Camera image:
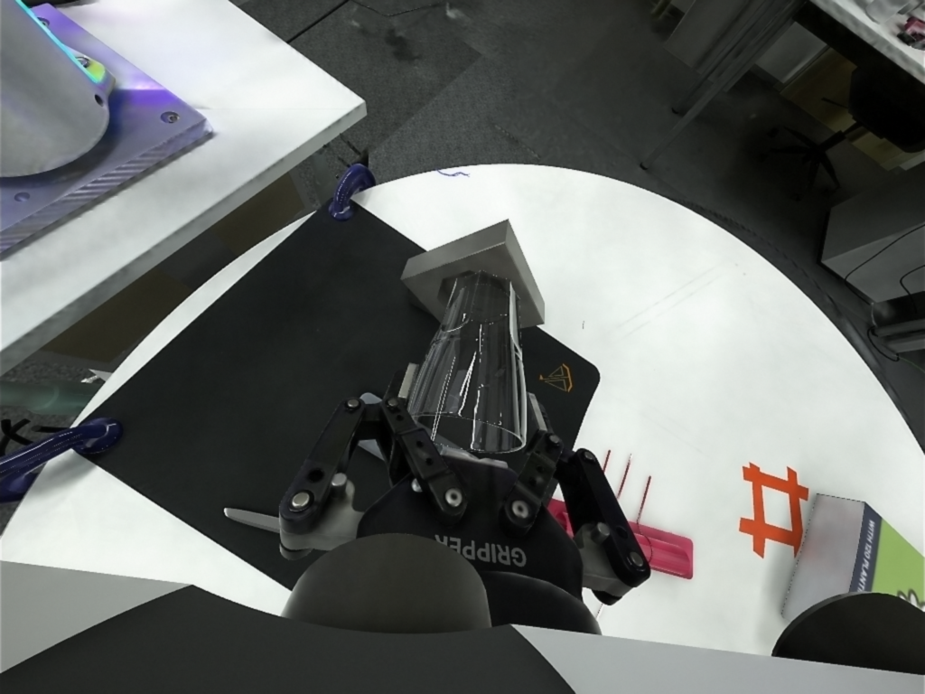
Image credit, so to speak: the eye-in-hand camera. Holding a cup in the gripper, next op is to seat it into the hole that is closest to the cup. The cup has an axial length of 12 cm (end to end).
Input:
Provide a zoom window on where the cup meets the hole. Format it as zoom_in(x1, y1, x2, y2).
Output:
zoom_in(390, 170, 640, 420)
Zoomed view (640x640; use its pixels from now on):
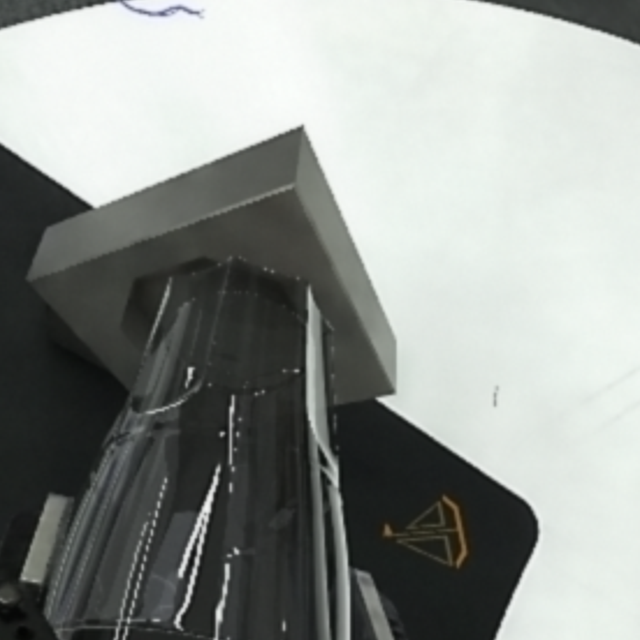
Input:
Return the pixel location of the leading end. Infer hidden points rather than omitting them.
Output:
x=241, y=324
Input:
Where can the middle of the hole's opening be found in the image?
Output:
x=212, y=331
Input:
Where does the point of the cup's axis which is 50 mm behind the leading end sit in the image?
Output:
x=221, y=446
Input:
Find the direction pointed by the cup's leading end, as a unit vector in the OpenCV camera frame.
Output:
[0.17, -0.83, 0.53]
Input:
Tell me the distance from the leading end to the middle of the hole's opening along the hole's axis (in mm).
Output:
0.6 mm
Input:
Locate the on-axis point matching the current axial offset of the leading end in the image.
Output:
x=212, y=332
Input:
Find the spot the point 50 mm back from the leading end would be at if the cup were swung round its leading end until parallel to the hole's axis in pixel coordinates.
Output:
x=221, y=447
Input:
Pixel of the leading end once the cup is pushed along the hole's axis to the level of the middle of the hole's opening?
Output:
x=242, y=322
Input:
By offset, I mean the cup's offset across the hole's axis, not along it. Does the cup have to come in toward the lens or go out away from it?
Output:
out
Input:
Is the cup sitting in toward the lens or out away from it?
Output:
in
